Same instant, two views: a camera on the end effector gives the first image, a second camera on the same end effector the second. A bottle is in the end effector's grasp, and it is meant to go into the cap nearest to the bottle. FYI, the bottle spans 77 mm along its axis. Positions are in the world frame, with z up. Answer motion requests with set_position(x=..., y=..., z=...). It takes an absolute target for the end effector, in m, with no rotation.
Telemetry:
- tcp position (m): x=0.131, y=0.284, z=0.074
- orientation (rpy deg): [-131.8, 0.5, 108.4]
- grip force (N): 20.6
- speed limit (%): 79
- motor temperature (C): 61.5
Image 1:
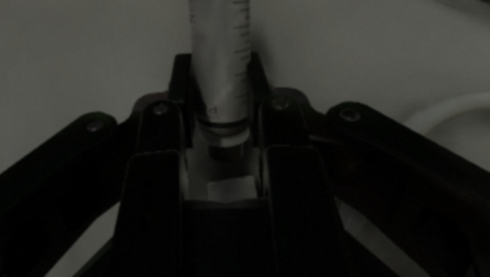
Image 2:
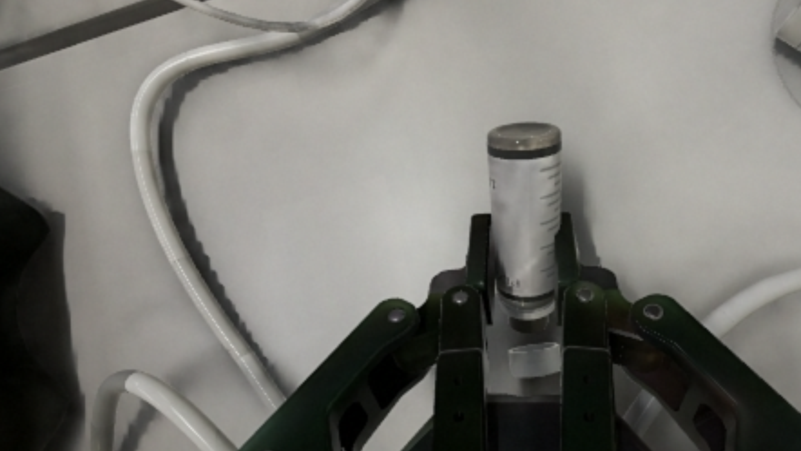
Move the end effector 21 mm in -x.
set_position(x=0.110, y=0.284, z=0.074)
